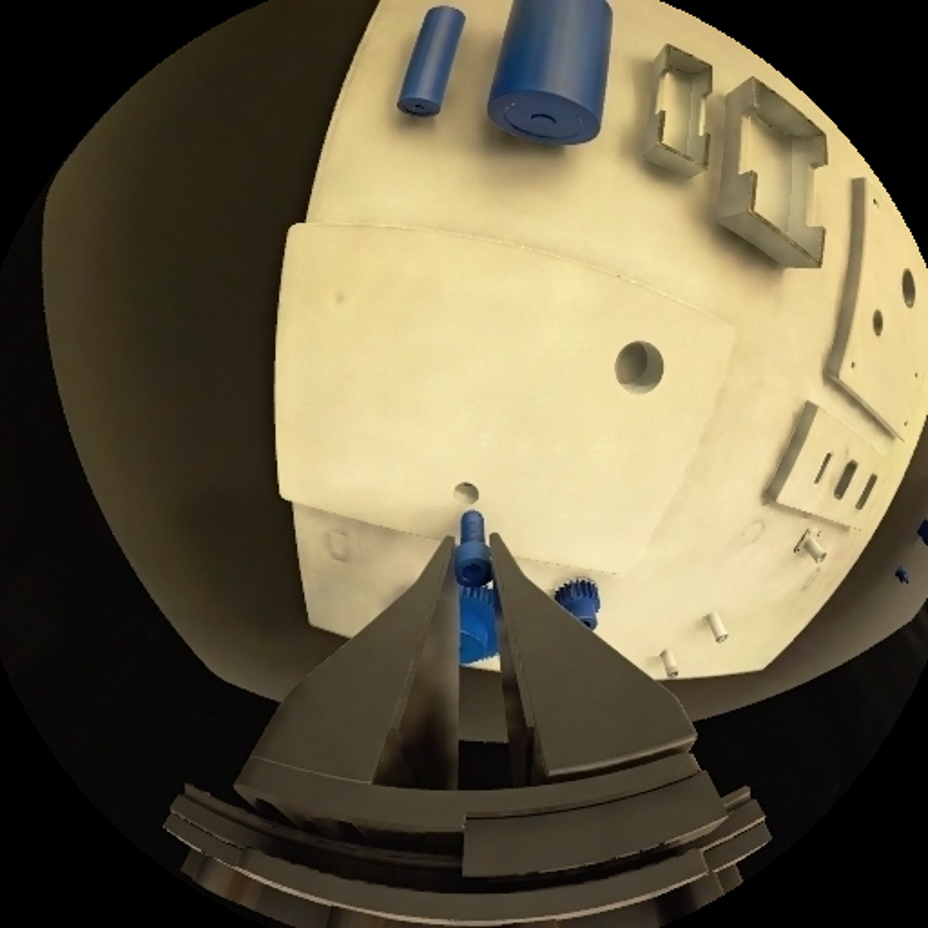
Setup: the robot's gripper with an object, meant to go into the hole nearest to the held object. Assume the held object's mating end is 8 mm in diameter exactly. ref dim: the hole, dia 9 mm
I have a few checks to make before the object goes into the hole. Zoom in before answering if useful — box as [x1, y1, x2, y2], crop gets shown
[390, 430, 580, 620]
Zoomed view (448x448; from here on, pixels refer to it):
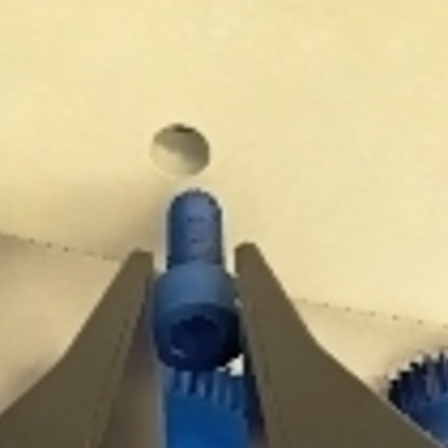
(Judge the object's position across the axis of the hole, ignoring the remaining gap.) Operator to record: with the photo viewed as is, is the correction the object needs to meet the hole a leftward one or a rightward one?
Leftward
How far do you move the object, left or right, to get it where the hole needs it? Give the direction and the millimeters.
3.8 mm left
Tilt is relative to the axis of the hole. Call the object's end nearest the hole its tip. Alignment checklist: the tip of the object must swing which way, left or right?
right
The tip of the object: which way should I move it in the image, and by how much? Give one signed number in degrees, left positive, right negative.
-5.5°
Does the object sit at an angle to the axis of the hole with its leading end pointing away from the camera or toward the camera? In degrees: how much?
Away, 1.7 deg
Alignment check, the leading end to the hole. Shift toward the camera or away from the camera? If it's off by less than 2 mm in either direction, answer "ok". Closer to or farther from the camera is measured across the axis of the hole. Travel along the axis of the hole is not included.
Toward
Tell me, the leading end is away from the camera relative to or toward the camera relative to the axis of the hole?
Away
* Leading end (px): [194, 211]
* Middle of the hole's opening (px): [179, 152]
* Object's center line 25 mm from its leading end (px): [197, 323]
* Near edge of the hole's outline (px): [183, 126]
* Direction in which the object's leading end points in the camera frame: [0.01, -0.43, 0.90]
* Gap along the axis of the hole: 2.6 mm
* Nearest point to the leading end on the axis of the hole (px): [177, 161]
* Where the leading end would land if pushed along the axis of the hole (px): [196, 201]
